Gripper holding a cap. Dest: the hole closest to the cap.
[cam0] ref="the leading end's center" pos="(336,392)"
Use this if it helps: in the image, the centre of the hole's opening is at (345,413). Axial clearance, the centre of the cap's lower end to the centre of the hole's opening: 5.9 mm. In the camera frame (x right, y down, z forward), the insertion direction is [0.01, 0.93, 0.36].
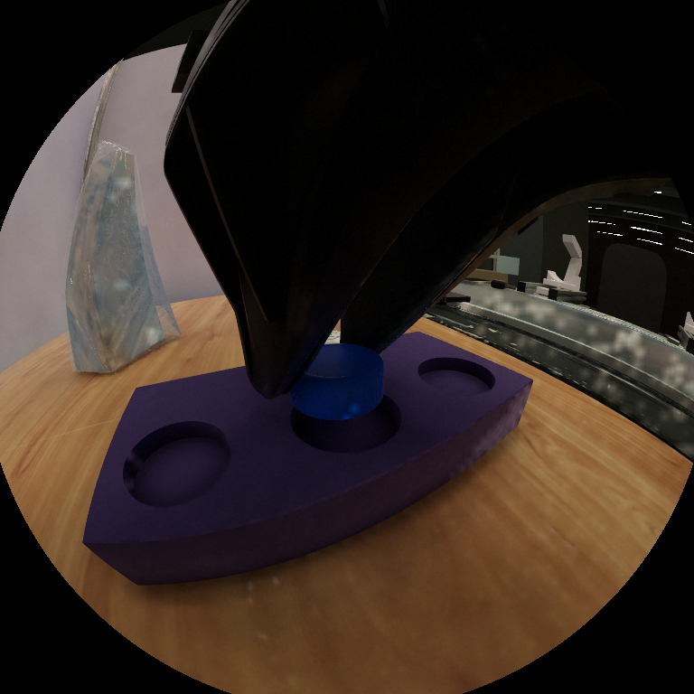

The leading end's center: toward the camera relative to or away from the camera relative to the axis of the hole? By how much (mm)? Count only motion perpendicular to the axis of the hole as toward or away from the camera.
4.0 mm away
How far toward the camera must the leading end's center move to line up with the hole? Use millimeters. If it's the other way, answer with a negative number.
4.0
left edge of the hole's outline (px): (290,414)
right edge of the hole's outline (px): (400,411)
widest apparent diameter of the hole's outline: 112 px
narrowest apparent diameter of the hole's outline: 67 px
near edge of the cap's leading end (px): (336,420)
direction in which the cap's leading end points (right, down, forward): [0.02, 0.93, 0.36]
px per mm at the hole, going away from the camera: 1.8
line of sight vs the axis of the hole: 54°
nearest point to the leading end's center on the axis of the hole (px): (345,398)
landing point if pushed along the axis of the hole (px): (337,407)
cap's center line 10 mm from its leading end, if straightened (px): (335,364)
